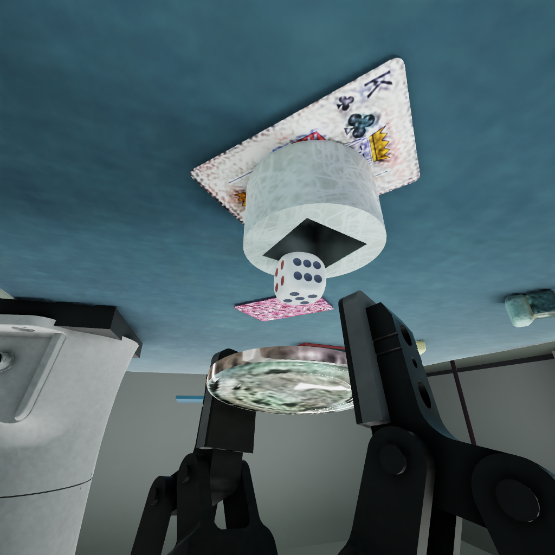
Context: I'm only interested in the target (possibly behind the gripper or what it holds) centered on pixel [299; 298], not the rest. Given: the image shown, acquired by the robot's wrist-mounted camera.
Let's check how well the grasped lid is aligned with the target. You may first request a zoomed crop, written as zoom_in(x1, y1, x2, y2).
zoom_in(130, 170, 410, 450)
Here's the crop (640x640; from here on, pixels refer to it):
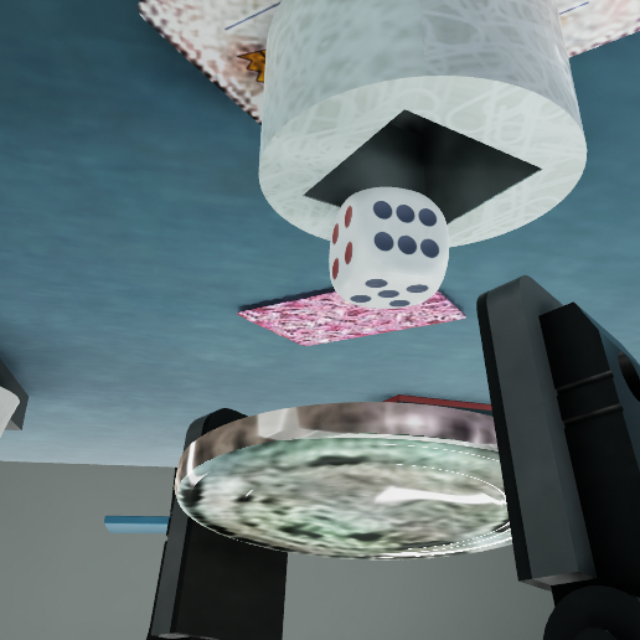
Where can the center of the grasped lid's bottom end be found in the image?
(372, 486)
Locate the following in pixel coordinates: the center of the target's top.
(387, 293)
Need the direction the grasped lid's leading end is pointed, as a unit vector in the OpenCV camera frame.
[0.03, -0.78, 0.63]
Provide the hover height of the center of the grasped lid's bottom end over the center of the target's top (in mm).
32.1 mm
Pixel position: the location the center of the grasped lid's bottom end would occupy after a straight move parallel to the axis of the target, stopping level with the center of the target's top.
(368, 293)
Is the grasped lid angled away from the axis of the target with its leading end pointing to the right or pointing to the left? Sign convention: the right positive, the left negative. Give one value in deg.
1
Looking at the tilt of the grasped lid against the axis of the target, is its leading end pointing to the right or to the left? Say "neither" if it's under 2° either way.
neither
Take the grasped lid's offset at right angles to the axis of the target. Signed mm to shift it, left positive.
-3.5 mm
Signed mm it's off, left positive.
3.5 mm
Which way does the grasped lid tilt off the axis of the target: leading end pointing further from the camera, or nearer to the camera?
Further
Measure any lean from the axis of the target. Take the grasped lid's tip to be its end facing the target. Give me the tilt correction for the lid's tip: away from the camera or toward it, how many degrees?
Toward the camera, 14°
